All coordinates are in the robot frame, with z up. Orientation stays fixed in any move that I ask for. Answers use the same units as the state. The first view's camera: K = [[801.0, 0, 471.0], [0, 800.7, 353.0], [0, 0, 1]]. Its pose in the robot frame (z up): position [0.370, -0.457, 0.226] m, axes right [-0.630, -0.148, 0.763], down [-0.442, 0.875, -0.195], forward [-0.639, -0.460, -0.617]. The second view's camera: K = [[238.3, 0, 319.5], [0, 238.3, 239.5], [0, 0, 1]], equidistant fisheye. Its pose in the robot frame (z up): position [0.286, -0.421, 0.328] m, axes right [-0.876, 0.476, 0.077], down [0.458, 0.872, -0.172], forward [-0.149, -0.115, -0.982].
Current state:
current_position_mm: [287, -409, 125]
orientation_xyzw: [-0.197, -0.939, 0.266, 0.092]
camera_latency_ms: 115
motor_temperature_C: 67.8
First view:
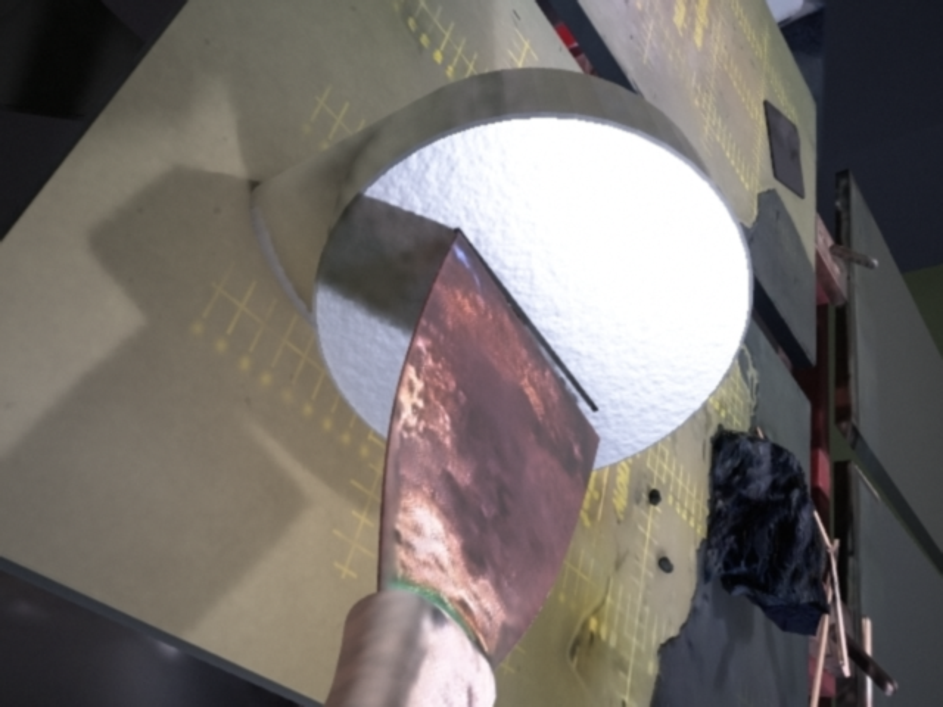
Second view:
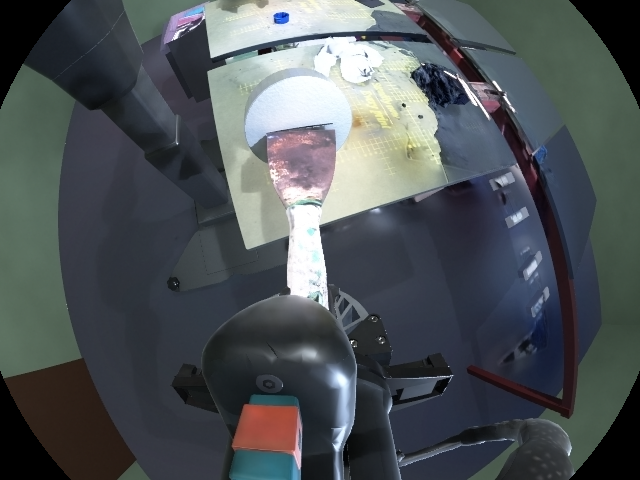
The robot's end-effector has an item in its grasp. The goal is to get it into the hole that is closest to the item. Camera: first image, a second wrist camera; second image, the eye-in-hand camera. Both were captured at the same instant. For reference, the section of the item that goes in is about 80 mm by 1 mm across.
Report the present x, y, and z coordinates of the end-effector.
[287, -409, 125]
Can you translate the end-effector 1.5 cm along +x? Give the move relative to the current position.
[15, 0, 0]
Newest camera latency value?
115 ms
